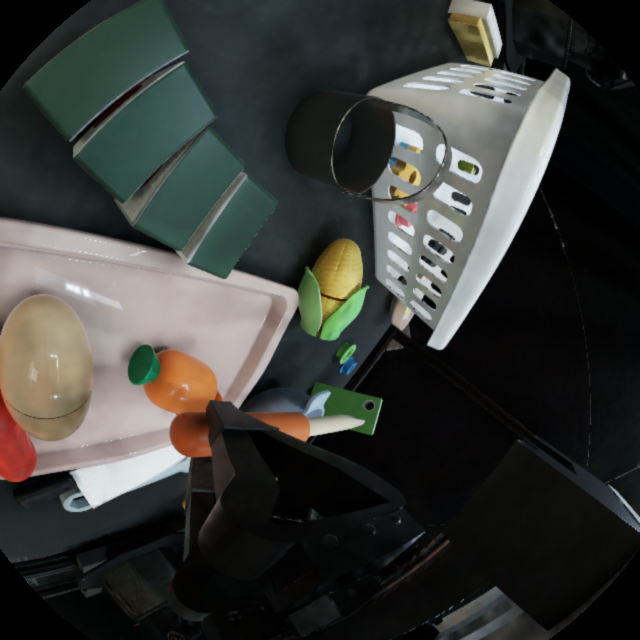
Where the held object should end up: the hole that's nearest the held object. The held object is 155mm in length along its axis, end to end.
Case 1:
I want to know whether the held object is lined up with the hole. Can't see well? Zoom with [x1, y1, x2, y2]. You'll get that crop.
[310, 350, 410, 450]
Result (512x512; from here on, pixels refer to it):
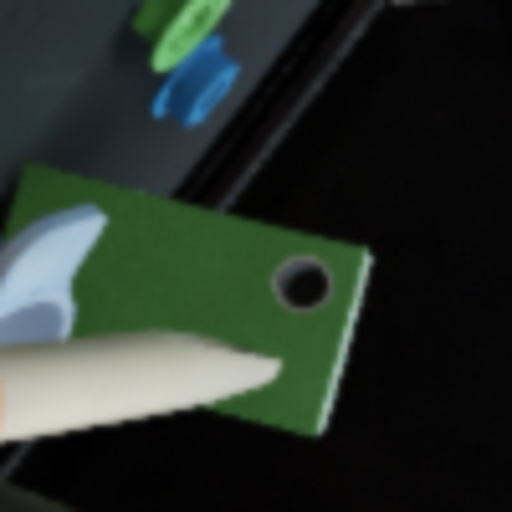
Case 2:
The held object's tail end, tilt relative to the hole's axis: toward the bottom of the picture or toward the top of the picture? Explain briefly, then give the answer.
Leading end at [245, 357]
50 mm back along its center line: [64, 384]
If it were straight, that would be at [205, 359]
The difference has a component of 24.0 px toward the bottom of the picture
At about 7.6 px/mm, that's 24.0 / 7.6 = 3.2 mm
Its tail end leans asin(3.2 / 50) = 4° that way, so its leading end points toward the top of the picture
=> down
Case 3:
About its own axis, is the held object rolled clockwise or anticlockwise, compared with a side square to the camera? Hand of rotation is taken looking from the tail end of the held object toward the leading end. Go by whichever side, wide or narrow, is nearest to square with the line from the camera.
clockwise
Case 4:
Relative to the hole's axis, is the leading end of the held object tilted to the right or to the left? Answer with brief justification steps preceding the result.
Leading end at [245, 357]
50 mm back along its center line: [64, 384]
If it were straight, that would be at [205, 359]
The difference has a component of 146.2 px to the left
At about 7.66 px/mm, that's 146.2 / 7.66 = 19.1 mm
Its tail end leans asin(19.1 / 50) = 22° that way, so its leading end points to the right
=> right
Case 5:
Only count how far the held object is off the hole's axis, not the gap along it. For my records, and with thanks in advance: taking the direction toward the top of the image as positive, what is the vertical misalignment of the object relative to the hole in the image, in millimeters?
-19.5 mm
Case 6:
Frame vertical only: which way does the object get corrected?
Toward the top
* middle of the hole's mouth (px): [303, 284]
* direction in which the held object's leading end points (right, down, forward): [0.59, 0.23, 0.77]
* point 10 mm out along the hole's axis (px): [300, 282]
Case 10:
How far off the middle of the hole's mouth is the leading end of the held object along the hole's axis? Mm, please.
Hard to tell when looking along the axis: roughly 139 to 178 mm. A side view would help.
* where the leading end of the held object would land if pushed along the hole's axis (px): [302, 355]
